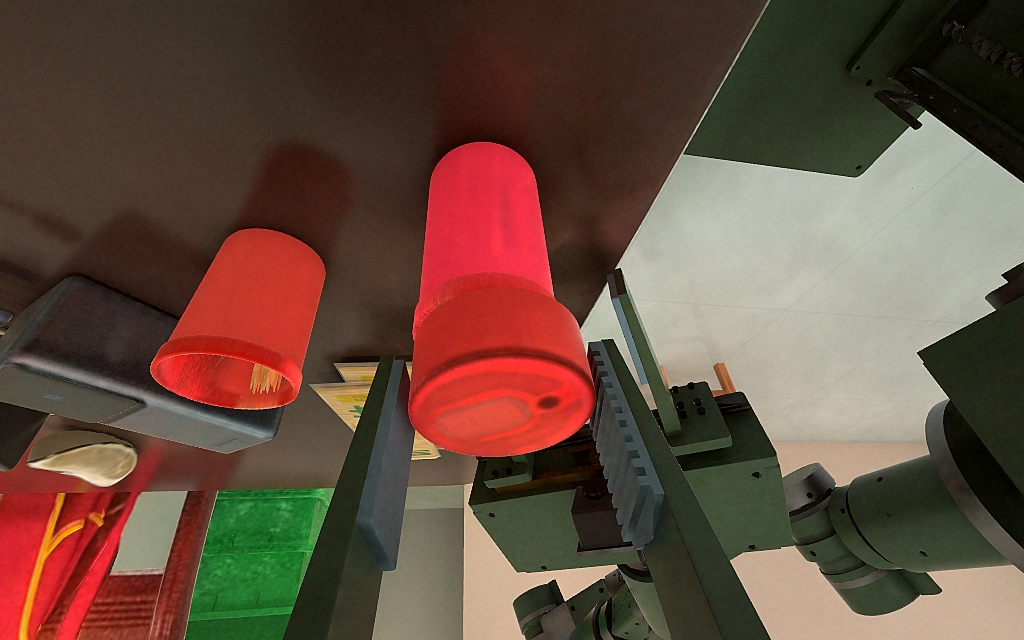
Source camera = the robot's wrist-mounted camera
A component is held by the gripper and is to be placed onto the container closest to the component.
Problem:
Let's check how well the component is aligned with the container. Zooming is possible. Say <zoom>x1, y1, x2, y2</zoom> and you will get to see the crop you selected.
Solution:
<zoom>290, 170, 650, 530</zoom>
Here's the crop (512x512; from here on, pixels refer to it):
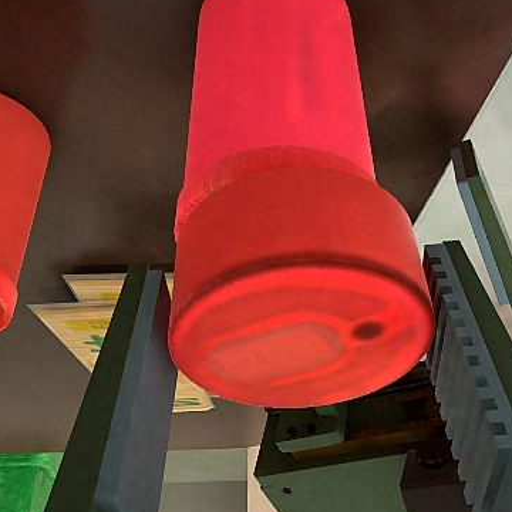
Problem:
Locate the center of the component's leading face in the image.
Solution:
(297, 256)
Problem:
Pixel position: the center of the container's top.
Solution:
(282, 240)
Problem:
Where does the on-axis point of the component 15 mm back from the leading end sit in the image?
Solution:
(301, 314)
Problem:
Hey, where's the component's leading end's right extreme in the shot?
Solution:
(413, 250)
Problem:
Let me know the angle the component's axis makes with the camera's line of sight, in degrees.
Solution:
49°
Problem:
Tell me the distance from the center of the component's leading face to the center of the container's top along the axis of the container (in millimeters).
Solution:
5.9 mm
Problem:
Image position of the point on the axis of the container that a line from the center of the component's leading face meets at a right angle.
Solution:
(283, 262)
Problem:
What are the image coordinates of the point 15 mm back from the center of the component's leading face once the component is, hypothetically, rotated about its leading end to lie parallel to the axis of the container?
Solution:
(300, 320)
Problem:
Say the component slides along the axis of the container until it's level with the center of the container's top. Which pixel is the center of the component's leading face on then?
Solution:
(296, 234)
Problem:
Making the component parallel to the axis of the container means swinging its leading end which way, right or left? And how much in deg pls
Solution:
Right, 1°
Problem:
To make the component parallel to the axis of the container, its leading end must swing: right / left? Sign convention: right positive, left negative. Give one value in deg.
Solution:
1
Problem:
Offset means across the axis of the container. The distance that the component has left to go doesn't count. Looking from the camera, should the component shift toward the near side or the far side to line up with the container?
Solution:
Far side
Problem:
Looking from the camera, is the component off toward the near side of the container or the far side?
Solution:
Near side
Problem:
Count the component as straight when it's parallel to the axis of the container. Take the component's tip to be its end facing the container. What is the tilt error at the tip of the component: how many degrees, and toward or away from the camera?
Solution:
9° away from the camera
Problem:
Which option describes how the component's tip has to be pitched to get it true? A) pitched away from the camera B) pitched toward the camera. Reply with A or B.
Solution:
B
